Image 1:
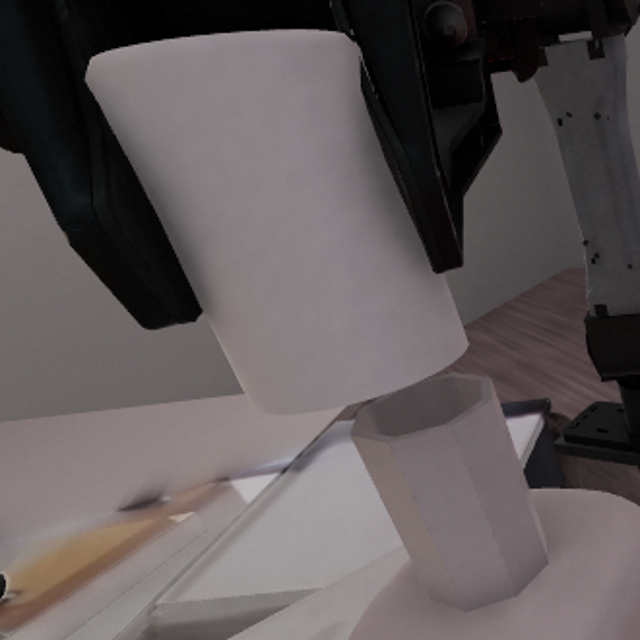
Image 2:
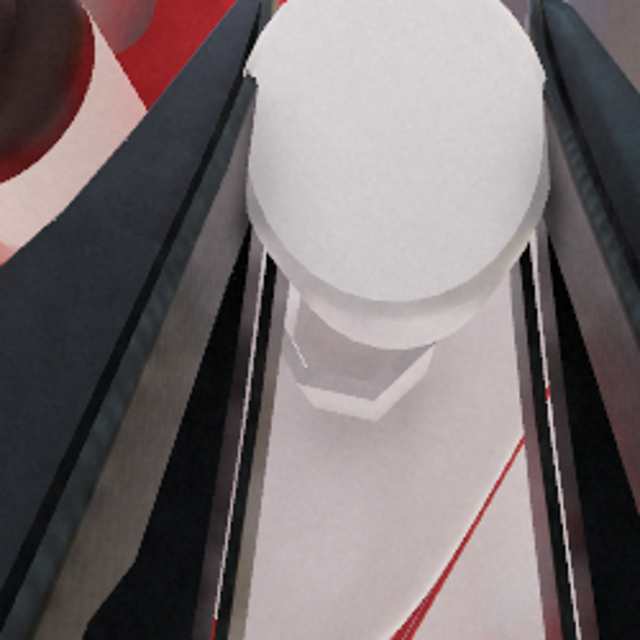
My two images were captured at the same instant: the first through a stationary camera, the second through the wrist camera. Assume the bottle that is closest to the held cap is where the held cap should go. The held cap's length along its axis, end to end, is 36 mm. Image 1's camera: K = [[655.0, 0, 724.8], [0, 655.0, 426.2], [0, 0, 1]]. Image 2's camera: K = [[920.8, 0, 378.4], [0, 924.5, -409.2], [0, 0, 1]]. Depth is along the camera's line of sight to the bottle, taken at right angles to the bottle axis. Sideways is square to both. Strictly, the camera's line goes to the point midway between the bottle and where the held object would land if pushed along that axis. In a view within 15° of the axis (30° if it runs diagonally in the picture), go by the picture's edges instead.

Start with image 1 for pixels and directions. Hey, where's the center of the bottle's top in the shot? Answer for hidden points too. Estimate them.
(423, 404)
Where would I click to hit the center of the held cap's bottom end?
(365, 368)
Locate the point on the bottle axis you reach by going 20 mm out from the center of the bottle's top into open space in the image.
(369, 272)
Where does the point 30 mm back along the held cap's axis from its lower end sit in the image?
(256, 113)
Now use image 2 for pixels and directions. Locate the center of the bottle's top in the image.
(353, 275)
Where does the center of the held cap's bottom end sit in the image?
(395, 191)
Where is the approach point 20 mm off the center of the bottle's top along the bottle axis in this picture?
(348, 238)
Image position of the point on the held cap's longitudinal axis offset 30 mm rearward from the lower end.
(393, 130)
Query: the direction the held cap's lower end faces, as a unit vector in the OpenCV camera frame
[0.02, 0.66, 0.75]
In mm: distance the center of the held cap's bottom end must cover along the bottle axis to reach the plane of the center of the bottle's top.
9.7 mm
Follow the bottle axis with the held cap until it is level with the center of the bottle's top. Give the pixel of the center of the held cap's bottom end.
(394, 212)
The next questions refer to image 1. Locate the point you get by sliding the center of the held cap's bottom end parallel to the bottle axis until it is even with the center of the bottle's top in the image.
(394, 431)
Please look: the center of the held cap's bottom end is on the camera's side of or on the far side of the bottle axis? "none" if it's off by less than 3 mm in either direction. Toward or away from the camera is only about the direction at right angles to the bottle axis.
Camera's side
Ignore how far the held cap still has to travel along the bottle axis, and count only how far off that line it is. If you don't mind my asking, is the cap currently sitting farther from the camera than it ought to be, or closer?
closer
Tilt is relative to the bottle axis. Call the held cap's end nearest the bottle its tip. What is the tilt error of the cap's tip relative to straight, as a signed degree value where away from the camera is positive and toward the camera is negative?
-4°
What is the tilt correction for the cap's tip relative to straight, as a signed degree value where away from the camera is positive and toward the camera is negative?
+4°
